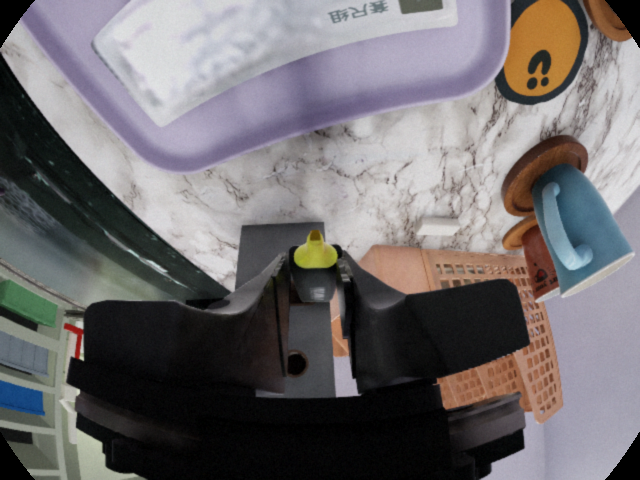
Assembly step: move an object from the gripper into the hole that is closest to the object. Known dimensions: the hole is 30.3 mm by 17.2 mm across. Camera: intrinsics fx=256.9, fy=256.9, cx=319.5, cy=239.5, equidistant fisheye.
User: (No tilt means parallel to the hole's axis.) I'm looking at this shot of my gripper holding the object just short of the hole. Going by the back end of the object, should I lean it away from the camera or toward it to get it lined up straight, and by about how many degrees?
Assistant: Away from the camera, 3°
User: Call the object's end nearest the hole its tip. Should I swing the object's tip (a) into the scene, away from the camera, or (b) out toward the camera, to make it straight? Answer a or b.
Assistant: b
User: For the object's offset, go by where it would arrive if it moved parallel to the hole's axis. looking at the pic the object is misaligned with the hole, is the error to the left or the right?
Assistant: to the right
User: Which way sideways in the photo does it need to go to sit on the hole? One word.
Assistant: left
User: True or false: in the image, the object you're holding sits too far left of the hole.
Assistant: False
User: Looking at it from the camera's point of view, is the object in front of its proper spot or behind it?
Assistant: front
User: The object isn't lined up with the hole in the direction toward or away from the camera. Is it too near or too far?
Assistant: Too near
